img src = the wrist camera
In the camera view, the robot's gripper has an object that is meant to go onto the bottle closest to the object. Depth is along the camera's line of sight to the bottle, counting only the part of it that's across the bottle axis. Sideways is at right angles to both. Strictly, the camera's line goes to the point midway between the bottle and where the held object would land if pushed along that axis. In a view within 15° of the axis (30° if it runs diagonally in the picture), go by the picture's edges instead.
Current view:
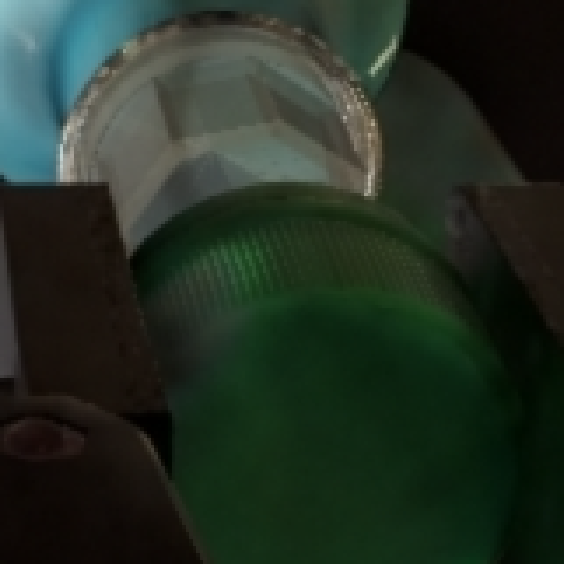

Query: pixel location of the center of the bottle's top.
(247, 250)
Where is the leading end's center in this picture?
(275, 355)
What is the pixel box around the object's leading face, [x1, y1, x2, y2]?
[87, 179, 463, 519]
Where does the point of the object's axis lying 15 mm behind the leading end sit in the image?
(314, 457)
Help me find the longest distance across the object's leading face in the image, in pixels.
381 px
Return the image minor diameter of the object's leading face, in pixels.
334 px
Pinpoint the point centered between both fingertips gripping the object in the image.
(265, 323)
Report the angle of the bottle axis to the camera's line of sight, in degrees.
23.2°
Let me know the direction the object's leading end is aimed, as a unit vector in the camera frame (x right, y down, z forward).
[0.01, -0.41, 0.91]
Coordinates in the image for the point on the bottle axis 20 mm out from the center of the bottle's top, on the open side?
(286, 360)
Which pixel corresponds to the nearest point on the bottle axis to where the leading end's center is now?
(293, 380)
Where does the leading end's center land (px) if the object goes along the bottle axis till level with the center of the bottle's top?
(231, 227)
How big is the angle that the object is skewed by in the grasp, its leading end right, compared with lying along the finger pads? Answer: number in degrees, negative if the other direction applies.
+0.2
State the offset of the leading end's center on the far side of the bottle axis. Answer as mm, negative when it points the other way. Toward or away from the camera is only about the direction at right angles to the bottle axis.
-2.2
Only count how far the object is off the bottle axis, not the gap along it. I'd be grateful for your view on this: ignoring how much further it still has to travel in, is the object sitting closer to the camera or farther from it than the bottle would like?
closer
